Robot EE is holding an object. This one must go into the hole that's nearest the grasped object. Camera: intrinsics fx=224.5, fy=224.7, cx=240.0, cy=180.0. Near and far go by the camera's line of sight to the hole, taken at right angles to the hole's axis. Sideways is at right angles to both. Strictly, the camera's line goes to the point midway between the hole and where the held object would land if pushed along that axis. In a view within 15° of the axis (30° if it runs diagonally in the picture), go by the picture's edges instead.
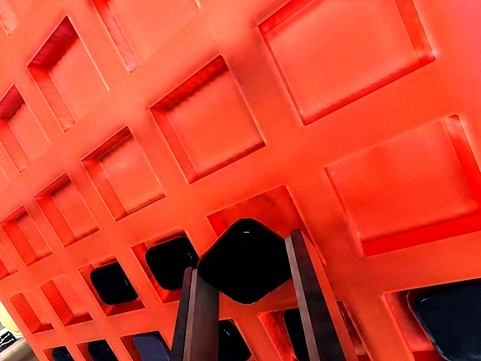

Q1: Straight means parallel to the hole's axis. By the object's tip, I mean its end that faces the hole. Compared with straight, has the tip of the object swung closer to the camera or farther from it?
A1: closer
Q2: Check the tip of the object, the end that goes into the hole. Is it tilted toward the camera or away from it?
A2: Toward the camera
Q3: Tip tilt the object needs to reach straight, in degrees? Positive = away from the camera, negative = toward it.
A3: +7°
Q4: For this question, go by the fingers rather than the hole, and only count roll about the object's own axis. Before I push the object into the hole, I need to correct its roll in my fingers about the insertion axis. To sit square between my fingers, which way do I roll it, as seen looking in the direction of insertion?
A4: Clockwise
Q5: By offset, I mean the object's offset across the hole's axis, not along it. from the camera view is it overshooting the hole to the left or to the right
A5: to the left
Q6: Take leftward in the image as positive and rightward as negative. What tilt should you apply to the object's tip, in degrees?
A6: -12°
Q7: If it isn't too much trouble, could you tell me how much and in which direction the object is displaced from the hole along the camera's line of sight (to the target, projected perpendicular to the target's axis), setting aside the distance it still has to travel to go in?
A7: 2 mm toward the camera
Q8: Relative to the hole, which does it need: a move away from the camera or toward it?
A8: away
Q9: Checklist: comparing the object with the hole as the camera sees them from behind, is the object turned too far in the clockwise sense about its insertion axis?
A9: No
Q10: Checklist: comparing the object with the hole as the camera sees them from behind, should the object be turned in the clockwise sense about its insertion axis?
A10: Yes
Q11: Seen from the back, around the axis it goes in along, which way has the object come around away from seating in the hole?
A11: Counterclockwise
